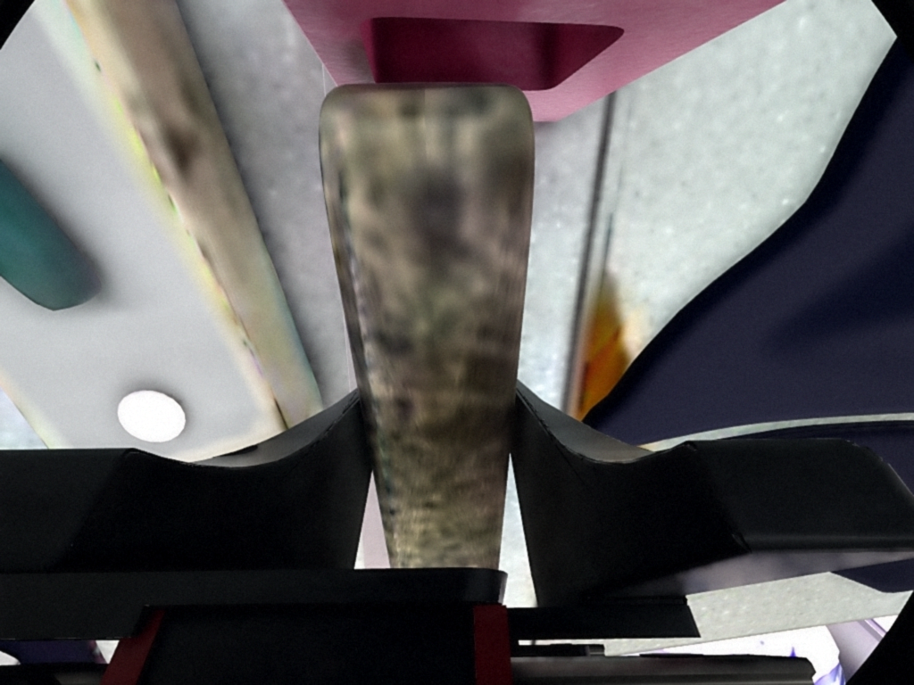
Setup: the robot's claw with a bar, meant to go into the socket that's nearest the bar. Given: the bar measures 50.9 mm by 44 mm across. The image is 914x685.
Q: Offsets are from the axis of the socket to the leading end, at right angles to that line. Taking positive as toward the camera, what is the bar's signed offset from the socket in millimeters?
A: -1.1 mm
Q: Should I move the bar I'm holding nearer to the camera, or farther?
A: I should move it nearer.
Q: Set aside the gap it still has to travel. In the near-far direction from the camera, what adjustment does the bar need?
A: Move it nearer the camera.
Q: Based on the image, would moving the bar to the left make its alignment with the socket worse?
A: Yes
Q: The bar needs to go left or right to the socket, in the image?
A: Right
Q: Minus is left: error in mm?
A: -12.4 mm
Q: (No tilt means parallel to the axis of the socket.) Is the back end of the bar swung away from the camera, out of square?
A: Yes
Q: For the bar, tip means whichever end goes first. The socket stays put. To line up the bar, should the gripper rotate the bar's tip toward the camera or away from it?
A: Rotate the tip 9° away from the camera.
